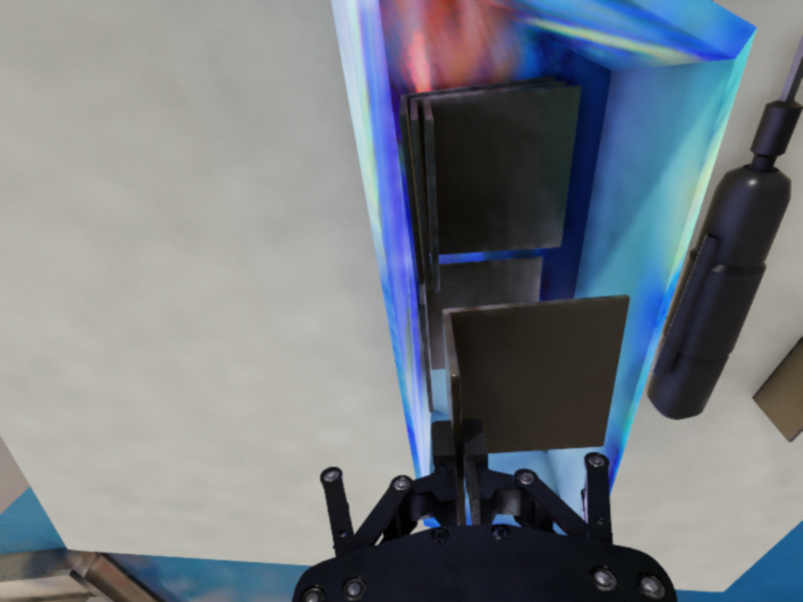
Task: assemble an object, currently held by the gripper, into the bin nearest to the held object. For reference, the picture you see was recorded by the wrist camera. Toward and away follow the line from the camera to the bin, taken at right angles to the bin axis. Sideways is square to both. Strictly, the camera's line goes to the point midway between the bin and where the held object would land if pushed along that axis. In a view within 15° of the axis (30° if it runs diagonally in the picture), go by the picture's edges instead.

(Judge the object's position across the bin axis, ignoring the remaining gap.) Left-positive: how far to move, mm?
-1.2 mm
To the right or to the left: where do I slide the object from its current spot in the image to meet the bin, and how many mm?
To the right, 1.2 mm
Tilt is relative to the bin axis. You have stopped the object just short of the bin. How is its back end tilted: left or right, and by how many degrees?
Right, 2°
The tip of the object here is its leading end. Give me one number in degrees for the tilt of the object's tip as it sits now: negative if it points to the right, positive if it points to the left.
+2°
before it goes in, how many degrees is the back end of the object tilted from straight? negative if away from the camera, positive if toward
+4°
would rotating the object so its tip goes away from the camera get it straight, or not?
no
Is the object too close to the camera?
Yes.
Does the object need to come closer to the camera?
No.
